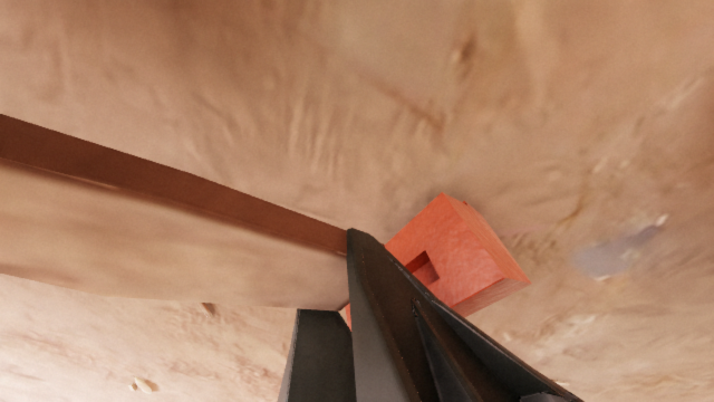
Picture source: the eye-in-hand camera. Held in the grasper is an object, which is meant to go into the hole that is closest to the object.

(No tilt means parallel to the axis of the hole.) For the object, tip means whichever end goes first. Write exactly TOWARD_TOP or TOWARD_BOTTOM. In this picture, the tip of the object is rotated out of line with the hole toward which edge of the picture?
TOWARD_BOTTOM

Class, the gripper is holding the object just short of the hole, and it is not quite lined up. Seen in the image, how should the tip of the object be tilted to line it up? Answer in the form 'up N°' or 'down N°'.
up 3°

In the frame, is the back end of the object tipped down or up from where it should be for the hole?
up

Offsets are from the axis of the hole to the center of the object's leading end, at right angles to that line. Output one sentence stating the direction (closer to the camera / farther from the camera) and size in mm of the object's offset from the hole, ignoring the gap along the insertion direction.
The object is 3.6 mm closer to the camera.

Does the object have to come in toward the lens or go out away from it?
out

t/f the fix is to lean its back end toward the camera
true

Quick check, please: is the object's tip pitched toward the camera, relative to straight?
Yes

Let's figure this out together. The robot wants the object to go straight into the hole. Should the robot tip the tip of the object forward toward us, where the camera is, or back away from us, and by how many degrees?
Back away from us, 3 degrees.
